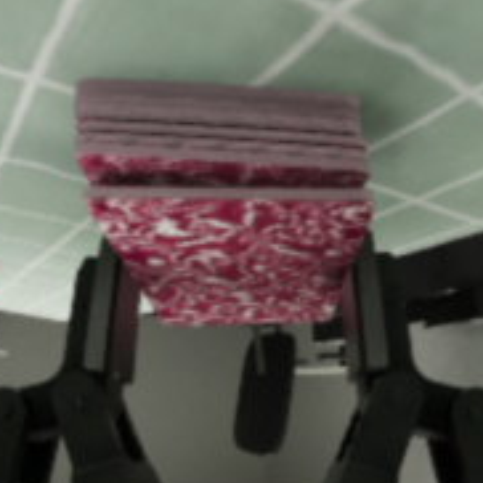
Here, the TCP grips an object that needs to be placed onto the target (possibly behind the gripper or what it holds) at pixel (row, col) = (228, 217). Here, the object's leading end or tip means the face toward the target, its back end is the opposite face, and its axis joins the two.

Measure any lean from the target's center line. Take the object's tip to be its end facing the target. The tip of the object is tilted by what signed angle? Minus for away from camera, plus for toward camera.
-8.9°
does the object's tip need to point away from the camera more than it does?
no
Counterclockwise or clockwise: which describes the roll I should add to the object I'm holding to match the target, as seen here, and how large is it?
Clockwise, 7.2°.
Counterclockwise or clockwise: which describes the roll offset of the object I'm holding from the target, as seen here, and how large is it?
Counterclockwise, 7.2°.
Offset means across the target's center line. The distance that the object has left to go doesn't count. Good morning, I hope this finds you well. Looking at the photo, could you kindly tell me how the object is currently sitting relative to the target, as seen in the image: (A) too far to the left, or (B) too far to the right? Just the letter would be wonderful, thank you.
B
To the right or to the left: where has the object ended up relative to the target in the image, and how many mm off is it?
To the right, 5 mm
